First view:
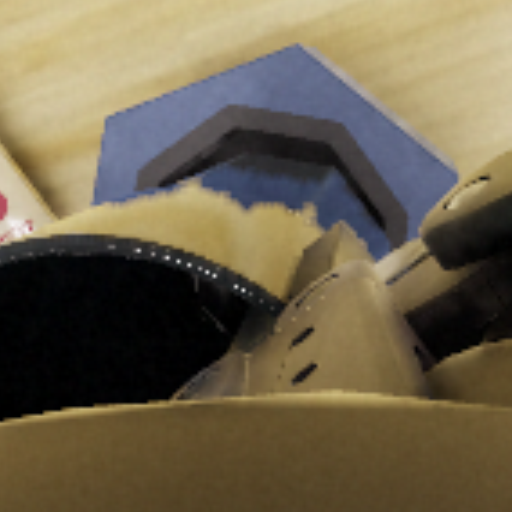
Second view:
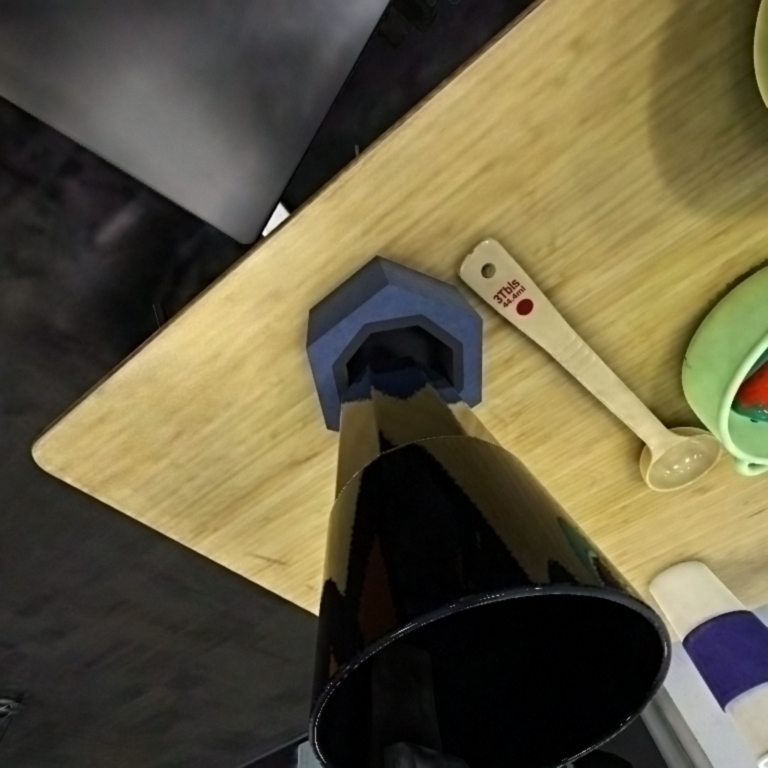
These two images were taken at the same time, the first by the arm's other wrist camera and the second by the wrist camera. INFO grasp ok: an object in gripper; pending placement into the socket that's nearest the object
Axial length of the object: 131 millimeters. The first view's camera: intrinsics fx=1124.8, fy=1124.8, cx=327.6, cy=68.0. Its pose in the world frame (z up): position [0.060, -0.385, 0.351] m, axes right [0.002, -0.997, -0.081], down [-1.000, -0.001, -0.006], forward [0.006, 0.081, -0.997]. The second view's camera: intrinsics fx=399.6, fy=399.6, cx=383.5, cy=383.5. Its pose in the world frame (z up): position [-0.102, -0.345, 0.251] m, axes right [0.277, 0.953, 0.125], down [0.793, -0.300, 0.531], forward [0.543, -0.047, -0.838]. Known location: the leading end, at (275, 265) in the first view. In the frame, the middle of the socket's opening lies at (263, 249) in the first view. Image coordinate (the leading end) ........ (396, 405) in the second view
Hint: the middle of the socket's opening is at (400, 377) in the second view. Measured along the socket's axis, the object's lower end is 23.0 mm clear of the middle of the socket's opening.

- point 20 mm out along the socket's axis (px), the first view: (251, 262)
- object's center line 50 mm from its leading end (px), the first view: (232, 335)
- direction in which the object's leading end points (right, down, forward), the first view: [0.12, -0.09, 0.99]
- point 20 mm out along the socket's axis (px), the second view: (406, 398)
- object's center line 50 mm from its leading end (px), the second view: (416, 468)
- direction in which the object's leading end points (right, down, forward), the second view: [-0.13, -0.44, 0.89]
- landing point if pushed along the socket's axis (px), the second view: (389, 381)
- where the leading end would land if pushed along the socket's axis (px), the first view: (287, 250)
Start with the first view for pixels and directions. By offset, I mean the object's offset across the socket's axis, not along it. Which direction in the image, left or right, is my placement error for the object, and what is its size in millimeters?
Right, 6 mm
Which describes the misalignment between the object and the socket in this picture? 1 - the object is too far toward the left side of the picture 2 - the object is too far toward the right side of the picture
2
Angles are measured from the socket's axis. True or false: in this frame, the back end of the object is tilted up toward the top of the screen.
False
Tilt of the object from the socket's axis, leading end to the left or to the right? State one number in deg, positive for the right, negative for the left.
2
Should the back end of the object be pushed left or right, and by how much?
Right, 2°
